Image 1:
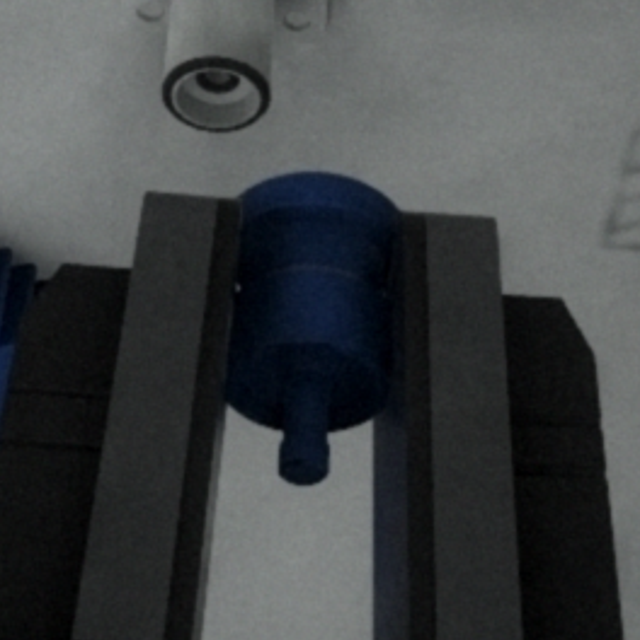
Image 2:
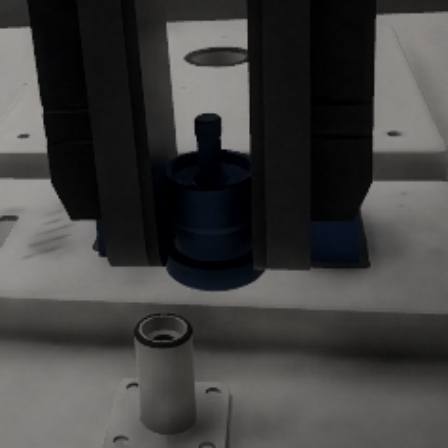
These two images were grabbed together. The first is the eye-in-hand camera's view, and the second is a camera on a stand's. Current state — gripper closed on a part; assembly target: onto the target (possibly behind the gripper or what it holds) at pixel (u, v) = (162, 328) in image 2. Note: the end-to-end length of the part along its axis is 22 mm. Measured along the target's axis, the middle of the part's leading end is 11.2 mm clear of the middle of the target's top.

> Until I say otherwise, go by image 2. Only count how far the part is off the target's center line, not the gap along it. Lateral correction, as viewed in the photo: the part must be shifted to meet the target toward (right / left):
Left
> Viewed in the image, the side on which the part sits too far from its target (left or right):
Right
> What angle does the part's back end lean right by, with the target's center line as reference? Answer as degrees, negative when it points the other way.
-1
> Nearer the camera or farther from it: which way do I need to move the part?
Farther from it.
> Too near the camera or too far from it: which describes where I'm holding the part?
Too near the camera.
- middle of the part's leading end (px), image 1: (315, 225)
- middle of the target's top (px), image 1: (216, 99)
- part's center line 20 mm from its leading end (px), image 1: (304, 454)
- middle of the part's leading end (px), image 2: (216, 265)
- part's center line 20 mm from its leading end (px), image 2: (208, 128)
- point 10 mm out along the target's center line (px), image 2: (159, 266)
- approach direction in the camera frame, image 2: [0.09, 0.93, 0.36]
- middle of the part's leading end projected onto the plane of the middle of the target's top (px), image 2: (218, 335)
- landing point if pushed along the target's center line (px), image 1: (318, 116)
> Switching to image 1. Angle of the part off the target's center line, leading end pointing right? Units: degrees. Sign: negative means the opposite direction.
1
